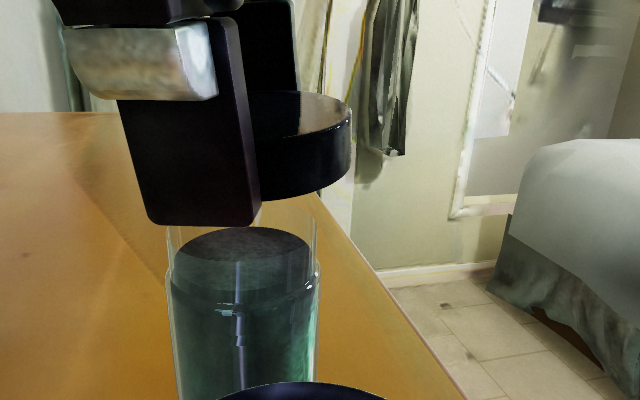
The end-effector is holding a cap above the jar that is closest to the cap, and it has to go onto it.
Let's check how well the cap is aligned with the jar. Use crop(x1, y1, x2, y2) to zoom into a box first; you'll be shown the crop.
crop(90, 60, 390, 360)
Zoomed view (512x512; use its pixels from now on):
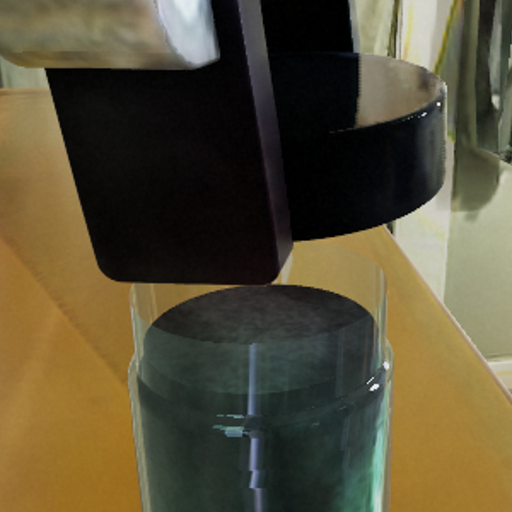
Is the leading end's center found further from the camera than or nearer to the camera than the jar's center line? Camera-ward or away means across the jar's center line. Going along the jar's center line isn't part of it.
nearer
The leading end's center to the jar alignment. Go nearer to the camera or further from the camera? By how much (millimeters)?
further, 1.6 mm
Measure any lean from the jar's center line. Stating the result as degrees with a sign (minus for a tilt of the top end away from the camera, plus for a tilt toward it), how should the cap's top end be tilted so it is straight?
-6°
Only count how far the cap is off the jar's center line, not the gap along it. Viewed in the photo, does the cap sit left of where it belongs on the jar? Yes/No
No
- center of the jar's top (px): (263, 330)
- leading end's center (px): (293, 173)
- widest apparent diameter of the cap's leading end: 313 px
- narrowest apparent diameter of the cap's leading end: 117 px
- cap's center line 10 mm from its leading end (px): (287, 107)
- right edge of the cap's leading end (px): (442, 163)
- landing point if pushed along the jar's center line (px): (296, 334)
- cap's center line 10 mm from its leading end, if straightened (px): (291, 105)
